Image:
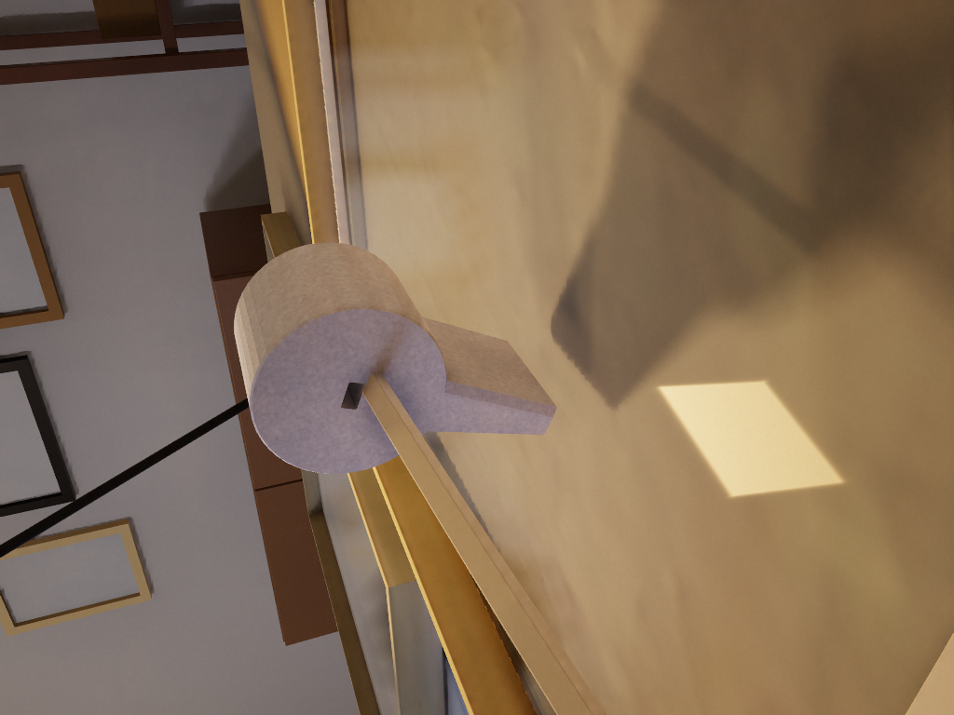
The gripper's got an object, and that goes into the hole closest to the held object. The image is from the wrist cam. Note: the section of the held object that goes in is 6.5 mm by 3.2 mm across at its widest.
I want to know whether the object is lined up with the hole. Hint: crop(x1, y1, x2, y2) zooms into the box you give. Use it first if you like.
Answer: crop(300, 330, 430, 460)
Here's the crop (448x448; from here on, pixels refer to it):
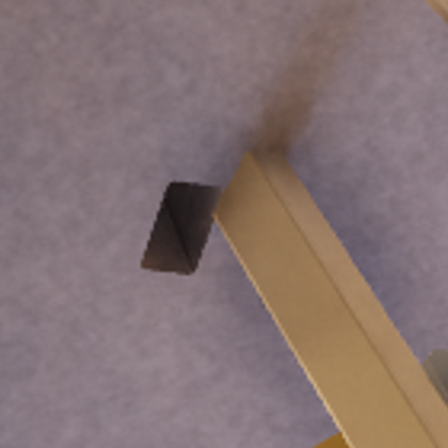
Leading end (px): (249, 186)
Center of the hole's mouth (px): (182, 228)
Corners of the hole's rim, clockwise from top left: (169, 179), (225, 187), (194, 275), (138, 268)
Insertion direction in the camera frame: [-0.34, -0.51, 0.79]
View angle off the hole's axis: 36°

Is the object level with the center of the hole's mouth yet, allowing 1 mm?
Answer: Yes
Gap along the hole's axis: 0.5 mm
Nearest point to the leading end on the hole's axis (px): (183, 232)
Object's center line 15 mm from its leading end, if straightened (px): (303, 310)
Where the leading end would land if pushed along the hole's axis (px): (247, 183)

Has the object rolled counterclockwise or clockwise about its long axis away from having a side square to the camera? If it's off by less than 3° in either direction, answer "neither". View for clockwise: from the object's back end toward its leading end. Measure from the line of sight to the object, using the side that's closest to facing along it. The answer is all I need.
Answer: Counterclockwise

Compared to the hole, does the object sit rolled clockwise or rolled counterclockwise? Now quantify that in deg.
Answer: 10° clockwise

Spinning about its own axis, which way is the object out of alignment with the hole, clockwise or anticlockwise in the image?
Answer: It's out clockwise.

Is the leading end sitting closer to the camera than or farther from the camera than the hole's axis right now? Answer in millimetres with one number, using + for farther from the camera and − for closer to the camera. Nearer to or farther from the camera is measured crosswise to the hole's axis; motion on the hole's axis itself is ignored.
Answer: -1.4

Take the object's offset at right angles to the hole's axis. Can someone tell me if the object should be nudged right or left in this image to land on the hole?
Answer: It should be nudged left.

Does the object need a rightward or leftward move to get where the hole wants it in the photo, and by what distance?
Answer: Leftward, 5.3 mm

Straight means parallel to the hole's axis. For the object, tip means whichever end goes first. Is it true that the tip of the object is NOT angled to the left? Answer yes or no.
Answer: no
